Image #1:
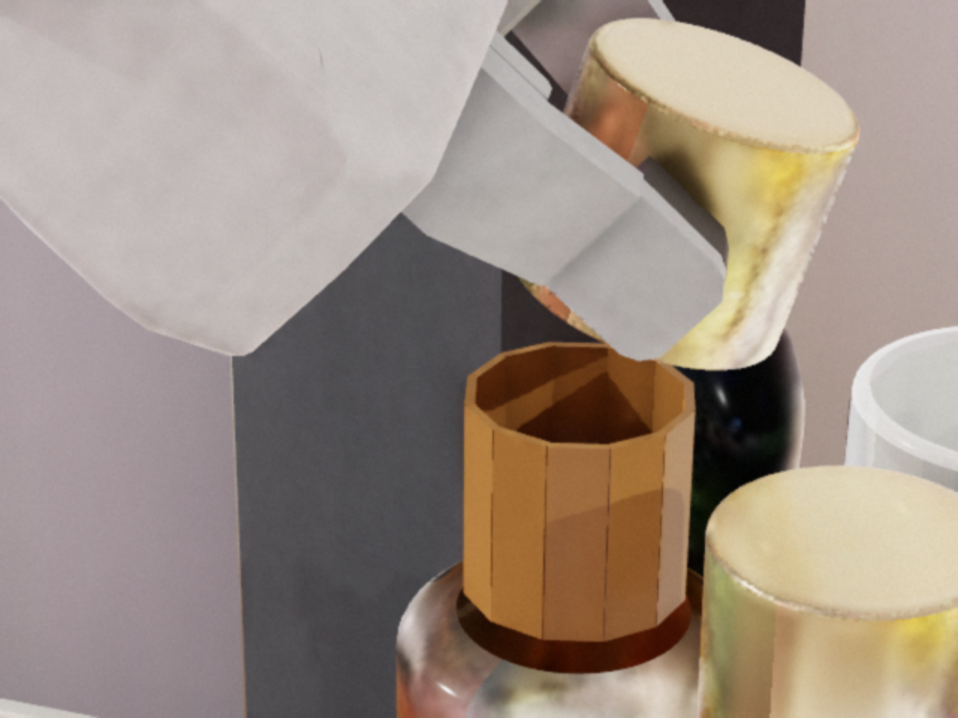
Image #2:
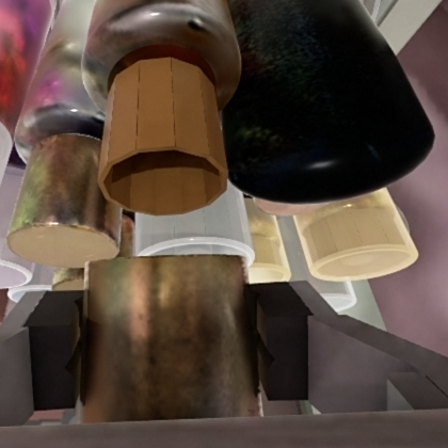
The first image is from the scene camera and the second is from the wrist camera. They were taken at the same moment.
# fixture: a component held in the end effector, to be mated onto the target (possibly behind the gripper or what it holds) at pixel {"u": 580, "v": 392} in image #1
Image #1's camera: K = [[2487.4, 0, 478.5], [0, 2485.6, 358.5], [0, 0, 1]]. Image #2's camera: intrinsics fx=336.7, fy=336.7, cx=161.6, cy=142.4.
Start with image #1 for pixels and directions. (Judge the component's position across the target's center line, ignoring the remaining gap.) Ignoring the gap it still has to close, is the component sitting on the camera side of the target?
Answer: Yes

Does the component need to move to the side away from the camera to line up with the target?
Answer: Yes

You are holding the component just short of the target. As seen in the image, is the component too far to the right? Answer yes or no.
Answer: Yes

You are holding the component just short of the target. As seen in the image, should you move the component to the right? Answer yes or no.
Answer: No

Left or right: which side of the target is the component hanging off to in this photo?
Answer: right

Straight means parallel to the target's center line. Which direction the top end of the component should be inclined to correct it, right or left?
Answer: It should be inclined to the left.

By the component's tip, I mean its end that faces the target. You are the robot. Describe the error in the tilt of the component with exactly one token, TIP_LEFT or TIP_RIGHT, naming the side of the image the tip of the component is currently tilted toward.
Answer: TIP_LEFT
